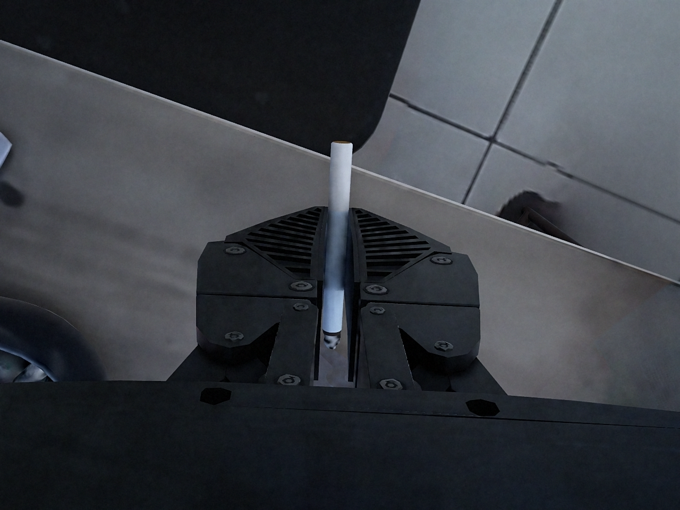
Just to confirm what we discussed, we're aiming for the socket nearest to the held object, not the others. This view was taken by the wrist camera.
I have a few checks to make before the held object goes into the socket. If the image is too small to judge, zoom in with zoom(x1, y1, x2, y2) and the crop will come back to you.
zoom(250, 250, 400, 400)
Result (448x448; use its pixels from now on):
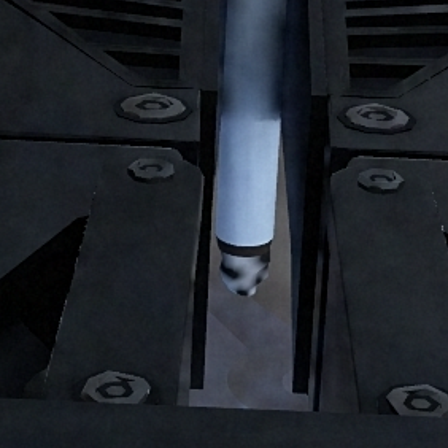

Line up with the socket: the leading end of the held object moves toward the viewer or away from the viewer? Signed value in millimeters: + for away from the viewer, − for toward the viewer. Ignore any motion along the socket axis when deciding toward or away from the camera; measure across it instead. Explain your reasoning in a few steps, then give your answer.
Leading end at (241, 292), socket at (327, 382)
Gap along the axis ≈ 9.3 mm
Pushed straight in, it lands at (237, 366)
Its miss has a component of 10.9 px away from the viewer
Scale that way ≈ 3.82 px/mm
Offset = 10.9 / 3.82 = 2.9 mm
Answer: -2.9

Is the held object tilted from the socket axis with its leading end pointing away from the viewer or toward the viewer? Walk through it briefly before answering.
If it were straight, the held object would be seen about 67° from end-on
It's seen about 63° from end-on
Its rear end leans 67 - 63 = 4° toward the viewer, so its leading end points away from the viewer
Answer: Away
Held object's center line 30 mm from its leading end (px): (254, 45)
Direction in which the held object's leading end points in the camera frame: [-0.05, 0.95, 0.31]
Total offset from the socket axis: 10.9 mm
